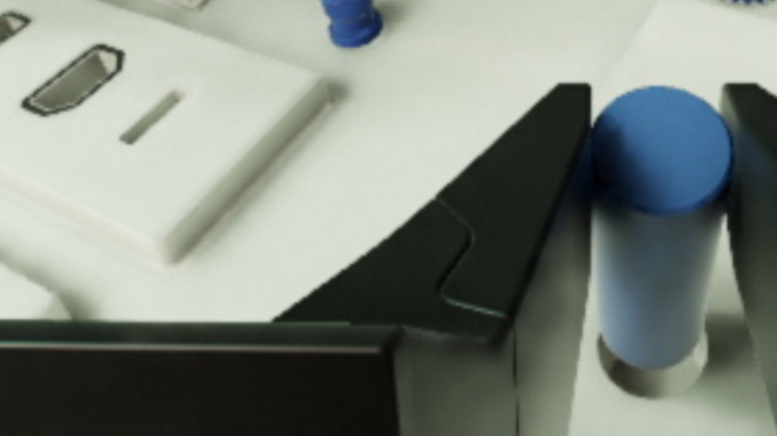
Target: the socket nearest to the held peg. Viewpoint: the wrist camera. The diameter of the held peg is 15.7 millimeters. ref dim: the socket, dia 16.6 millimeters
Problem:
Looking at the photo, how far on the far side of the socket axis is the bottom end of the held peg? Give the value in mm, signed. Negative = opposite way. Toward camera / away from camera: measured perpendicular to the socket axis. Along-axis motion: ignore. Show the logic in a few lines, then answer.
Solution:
Leading end at (650, 314), socket at (652, 344)
Gap along the axis ≈ 10.4 mm
Pushed straight in, it lands at (652, 353)
Its miss has a component of 9.4 px to the near side
Scale that way ≈ 6.15 px/mm
Offset = 9.4 / 6.15 = 1.5 mm
Answer: -1.5
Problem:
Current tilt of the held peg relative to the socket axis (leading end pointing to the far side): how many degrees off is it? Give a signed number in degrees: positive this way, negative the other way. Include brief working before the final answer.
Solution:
If it were straight, the held peg would be seen about 32° from end-on
It's seen about 20° from end-on
Its top leans 32 - 20 = 12° to the near side, so its leading end points to the far side
Answer: 12
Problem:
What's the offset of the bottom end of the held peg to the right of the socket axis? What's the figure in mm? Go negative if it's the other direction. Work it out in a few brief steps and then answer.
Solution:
Leading end at (650, 314), socket at (652, 344)
Gap along the axis ≈ 10.4 mm
Pushed straight in, it lands at (652, 353)
Its miss has a component of 0.1 px right
Scale that way ≈ 6.49 px/mm
Offset = 0.1 / 6.49 = 0.0 mm
Answer: 0.0
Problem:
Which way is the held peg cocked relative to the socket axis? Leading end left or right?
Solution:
left
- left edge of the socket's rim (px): (597, 346)
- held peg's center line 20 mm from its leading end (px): (653, 257)
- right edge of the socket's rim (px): (706, 341)
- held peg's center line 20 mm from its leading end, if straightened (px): (643, 229)
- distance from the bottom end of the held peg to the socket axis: 1.5 mm
